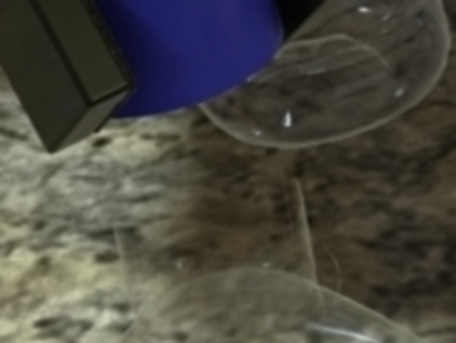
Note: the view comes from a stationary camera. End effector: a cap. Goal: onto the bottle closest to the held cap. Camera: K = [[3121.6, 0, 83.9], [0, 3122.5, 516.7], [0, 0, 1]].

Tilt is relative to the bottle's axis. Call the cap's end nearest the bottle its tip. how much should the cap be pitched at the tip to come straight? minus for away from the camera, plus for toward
-7°

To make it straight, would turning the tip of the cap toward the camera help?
No

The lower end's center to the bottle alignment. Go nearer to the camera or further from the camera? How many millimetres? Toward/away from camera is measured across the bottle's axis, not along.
4 mm nearer

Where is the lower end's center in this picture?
(165, 60)

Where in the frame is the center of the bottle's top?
(207, 207)

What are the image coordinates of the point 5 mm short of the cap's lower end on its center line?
(156, 26)

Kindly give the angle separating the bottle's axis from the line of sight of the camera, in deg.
55

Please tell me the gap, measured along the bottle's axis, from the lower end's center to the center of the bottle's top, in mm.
21

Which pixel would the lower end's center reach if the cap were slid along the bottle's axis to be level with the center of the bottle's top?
(192, 194)

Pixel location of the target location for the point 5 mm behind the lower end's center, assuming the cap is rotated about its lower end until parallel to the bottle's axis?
(159, 28)

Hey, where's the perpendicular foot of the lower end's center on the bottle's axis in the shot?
(181, 73)
